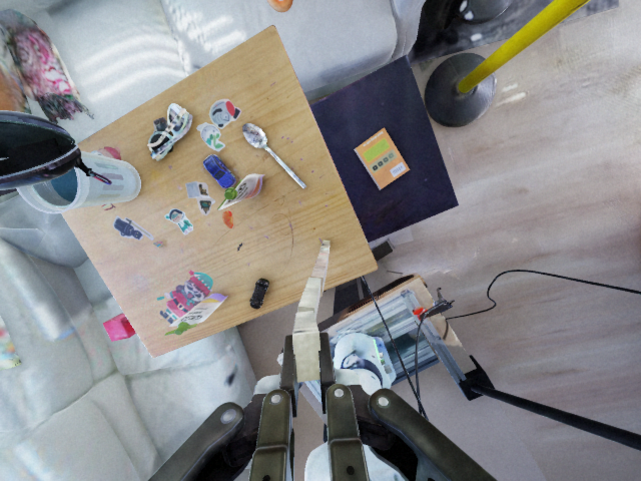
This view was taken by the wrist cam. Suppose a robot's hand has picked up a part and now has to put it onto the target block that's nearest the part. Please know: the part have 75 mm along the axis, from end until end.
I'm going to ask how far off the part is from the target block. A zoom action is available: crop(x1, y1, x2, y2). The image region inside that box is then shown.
crop(180, 260, 400, 480)
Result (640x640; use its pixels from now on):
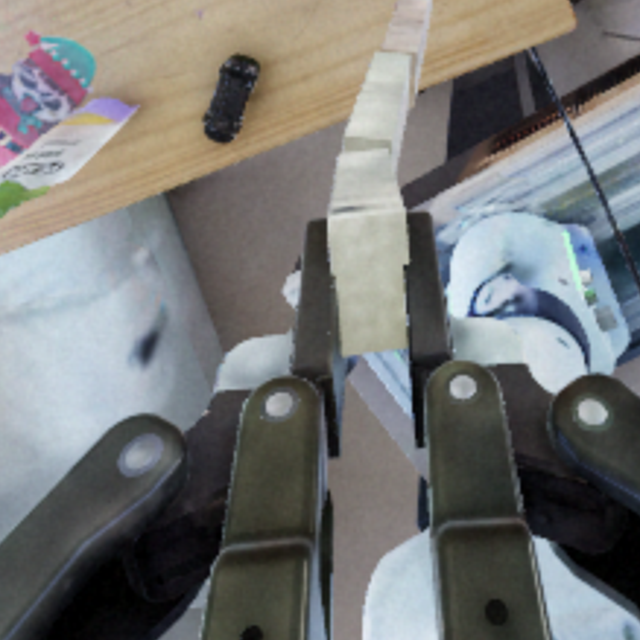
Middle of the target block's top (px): (366,175)
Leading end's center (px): (366,193)
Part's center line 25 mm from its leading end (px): (368,216)
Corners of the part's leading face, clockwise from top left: (337,153), (388,147), (395,234), (344,240)
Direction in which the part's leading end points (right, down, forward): [-0.08, 0.12, 0.99]
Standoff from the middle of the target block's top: 7.3 mm
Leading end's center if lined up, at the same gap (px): (362,188)
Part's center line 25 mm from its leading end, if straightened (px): (352,246)
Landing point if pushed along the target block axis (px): (369,180)
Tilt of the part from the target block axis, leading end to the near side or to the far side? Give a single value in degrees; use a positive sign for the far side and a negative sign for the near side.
20
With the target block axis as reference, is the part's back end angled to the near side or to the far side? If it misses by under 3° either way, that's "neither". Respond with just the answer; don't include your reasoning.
Near side
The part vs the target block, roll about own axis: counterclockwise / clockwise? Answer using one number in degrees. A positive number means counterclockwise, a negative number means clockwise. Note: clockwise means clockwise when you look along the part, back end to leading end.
8
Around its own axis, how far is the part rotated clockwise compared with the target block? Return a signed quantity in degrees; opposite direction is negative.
-8
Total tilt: 21°
